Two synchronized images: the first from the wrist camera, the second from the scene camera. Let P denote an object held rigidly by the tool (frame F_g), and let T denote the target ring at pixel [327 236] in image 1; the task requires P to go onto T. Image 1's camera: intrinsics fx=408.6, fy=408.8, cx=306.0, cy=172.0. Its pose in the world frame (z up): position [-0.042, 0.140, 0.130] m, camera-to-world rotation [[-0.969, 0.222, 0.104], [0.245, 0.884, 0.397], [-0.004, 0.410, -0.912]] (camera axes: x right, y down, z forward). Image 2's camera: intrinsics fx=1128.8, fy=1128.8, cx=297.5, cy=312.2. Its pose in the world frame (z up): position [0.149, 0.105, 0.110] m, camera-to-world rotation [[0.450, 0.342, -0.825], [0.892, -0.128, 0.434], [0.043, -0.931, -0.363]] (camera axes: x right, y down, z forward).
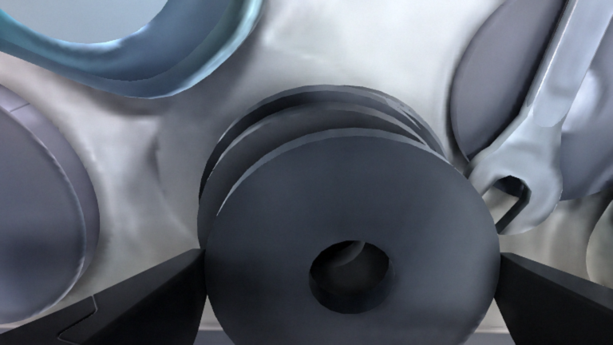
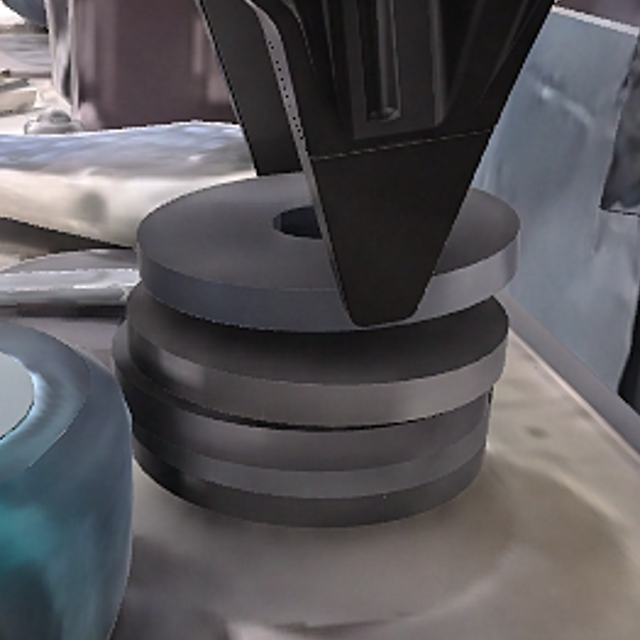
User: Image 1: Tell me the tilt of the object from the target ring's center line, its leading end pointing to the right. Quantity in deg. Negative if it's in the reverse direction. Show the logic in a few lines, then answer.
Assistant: Leading end at (348, 262)
10 mm back along its center line: (352, 284)
If it were straight, that would be at (352, 287)
The difference has a component of 0.5 px to the right
At about 4.06 px/mm, that's 0.5 / 4.06 = 0.1 mm
Its tail end leans asin(0.1 / 10) = 1° that way, so its leading end points to the left
=> -1

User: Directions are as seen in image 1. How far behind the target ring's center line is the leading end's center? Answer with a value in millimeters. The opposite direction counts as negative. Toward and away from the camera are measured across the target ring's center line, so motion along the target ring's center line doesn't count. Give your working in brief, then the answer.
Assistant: Image 1: leading end at (348, 262), target ring at (327, 236)
Image 2: leading end at (327, 257), target ring at (317, 304)
Let g be the gap along the axis, d the offset away from image 1's camera, and s the offset to the right in image 1
s ≈ 4.9 mm
In image 1 it looks 7.2 mm out along the axis: 0.55 g + 0.84 d - 0.03 s = 7.2
In image 2 it looks 9.5 mm out along the axis: 0.93 g + 0.13 d + 0.33 s = 9.5
Solving: g = 8.0 mm, d = 3.5 mm
=> +3.5

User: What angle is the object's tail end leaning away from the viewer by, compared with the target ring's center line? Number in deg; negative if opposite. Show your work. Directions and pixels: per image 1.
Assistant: If it were straight, the object would be seen about 37° from end-on
It's seen about 32° from end-on
Its tail end leans 37 - 32 = 5° toward the viewer, so its leading end points away from the viewer
=> -5
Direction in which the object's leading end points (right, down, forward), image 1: [0.00, -0.33, 0.94]
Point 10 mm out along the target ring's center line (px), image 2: (320, 256)
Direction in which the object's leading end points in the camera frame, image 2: [0.04, 0.92, 0.38]
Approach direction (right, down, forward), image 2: [-0.04, 0.93, 0.36]
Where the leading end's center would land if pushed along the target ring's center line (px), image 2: (325, 294)
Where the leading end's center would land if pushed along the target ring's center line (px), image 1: (346, 245)
